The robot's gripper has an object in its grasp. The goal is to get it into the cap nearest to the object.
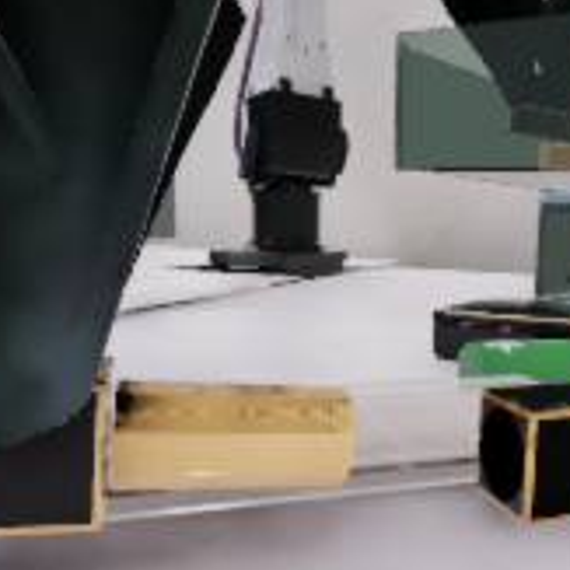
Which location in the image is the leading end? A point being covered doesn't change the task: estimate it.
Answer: (342, 435)

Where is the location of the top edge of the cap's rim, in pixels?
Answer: (496, 406)

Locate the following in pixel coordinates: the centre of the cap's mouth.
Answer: (501, 453)

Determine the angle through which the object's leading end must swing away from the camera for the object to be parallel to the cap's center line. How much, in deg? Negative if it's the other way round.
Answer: 1.3

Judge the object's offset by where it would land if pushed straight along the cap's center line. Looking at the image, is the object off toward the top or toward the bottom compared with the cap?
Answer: It's off toward the top of the image.

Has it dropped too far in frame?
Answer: No

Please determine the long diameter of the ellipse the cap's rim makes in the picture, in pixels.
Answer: 96

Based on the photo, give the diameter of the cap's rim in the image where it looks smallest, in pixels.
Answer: 43

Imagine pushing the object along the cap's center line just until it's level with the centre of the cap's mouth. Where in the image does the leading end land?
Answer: (499, 422)

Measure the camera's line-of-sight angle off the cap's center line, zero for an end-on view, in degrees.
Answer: 63.3

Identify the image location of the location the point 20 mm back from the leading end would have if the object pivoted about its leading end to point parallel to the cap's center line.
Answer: (221, 445)
